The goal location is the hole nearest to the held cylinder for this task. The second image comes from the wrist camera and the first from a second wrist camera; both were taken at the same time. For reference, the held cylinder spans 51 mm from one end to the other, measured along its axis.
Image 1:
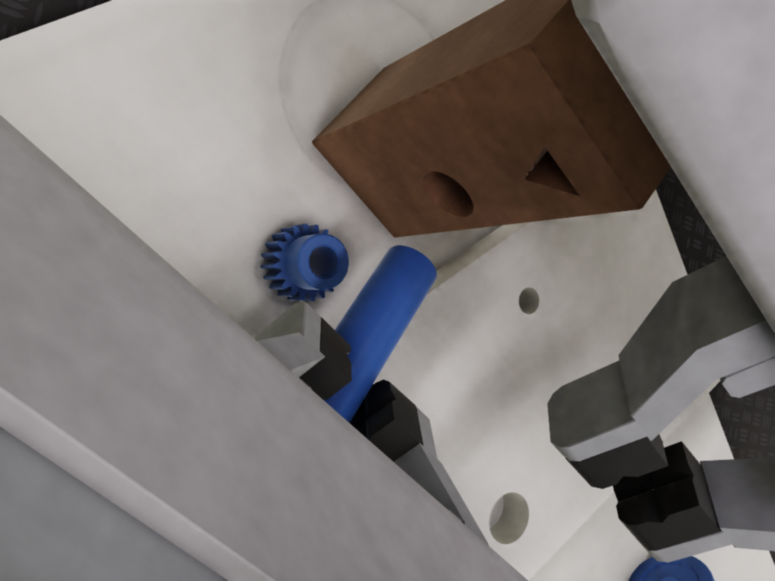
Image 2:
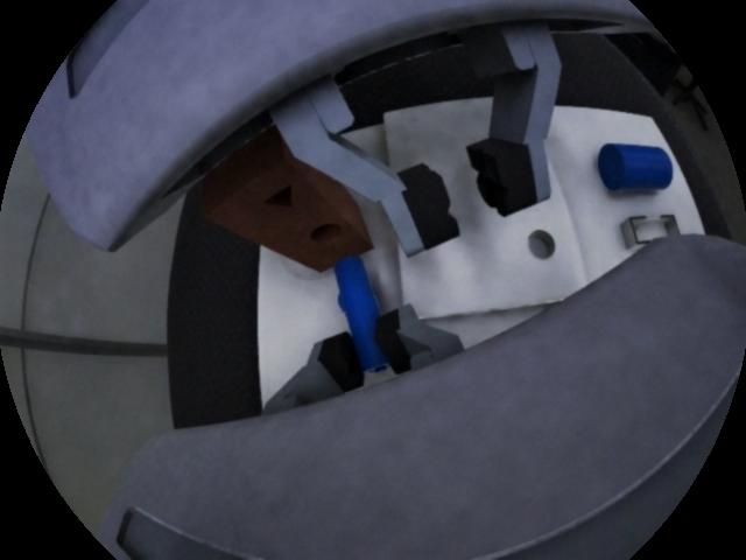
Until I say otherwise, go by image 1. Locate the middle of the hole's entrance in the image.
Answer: [447, 194]
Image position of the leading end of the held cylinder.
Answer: [412, 263]
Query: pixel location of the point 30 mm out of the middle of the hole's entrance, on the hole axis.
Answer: [377, 277]
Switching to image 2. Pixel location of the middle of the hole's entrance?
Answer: [326, 232]
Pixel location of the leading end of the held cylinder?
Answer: [348, 264]
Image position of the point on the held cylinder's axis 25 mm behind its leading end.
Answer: [362, 312]
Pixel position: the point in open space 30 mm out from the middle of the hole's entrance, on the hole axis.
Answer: [342, 288]
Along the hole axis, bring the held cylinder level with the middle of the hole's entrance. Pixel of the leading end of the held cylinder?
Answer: [337, 229]
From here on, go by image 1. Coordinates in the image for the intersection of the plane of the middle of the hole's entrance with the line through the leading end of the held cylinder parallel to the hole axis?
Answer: [456, 210]
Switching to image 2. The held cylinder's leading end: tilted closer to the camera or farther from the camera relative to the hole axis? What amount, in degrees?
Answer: 11 degrees farther
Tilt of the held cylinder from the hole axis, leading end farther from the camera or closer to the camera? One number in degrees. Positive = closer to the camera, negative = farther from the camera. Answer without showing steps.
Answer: -11
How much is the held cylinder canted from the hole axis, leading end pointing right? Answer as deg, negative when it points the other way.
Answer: 1
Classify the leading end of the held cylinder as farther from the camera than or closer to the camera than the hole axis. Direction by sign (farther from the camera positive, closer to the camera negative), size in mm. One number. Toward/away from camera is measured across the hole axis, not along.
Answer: -0.2
